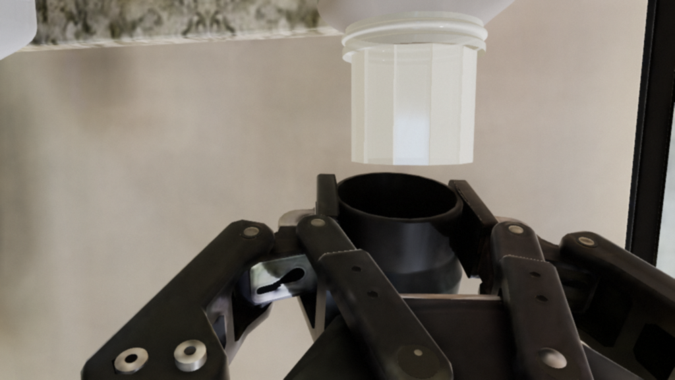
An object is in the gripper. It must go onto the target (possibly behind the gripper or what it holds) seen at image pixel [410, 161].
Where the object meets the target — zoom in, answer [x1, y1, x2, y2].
[240, 70, 510, 340]
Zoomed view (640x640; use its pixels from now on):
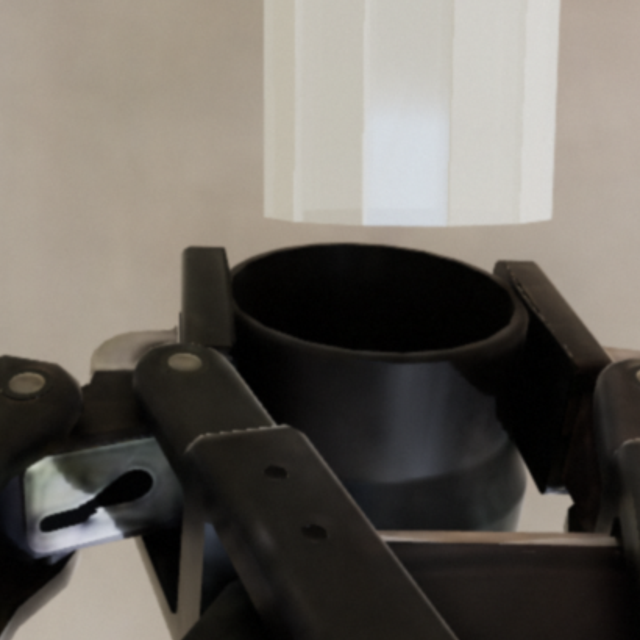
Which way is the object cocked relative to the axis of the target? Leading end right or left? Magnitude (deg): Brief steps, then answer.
Leading end at [370, 291]
30 mm back along its center line: [356, 461]
If it were straight, that would be at [366, 481]
The difference has a component of 11.0 px left
At about 6.3 px/mm, that's 11.0 / 6.3 = 1.7 mm
Its rear end leans asin(1.7 / 30) = 3° that way, so its leading end points right
So: right, 3°
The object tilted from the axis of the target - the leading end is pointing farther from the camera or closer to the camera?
closer
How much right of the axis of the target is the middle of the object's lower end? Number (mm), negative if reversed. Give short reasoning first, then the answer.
Leading end at [370, 291], target at [404, 216]
Gap along the axis ≈ 11.6 mm
Pushed straight on, it lands at [371, 214]
Its miss has a component of 32.7 px left
Scale that way ≈ 6.78 px/mm
Offset = 32.7 / 6.78 = 4.8 mm
So: -4.8
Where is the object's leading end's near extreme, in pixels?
[363, 357]
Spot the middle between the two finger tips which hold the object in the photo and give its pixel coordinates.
[354, 300]
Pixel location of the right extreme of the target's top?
[550, 218]
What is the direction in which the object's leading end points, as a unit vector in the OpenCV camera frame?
[0.02, -0.93, -0.37]
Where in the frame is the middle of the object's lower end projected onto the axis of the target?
[402, 294]
